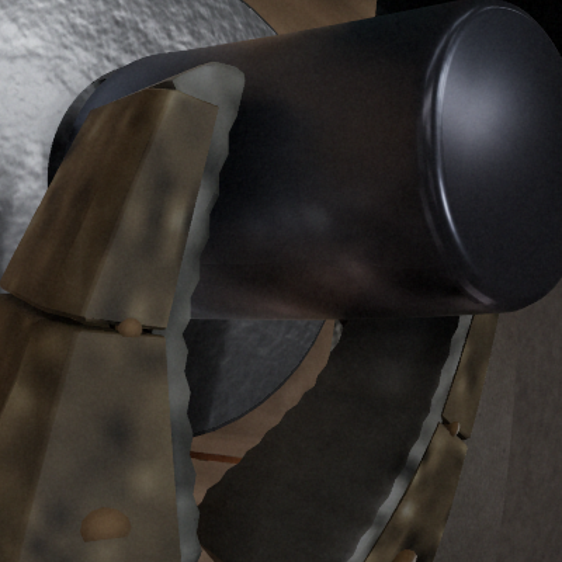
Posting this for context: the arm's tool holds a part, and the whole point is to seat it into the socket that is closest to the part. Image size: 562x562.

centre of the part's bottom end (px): (190, 185)
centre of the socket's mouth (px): (170, 188)
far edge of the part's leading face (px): (293, 161)
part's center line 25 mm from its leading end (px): (240, 181)
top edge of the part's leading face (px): (165, 53)
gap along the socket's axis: 10.9 mm
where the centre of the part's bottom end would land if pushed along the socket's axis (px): (170, 189)
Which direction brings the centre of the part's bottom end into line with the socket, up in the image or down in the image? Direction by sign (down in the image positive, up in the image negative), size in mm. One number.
-0.2
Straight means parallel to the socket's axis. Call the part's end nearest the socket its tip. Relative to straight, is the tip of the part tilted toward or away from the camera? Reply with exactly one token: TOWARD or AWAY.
AWAY
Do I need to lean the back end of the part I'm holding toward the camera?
No.
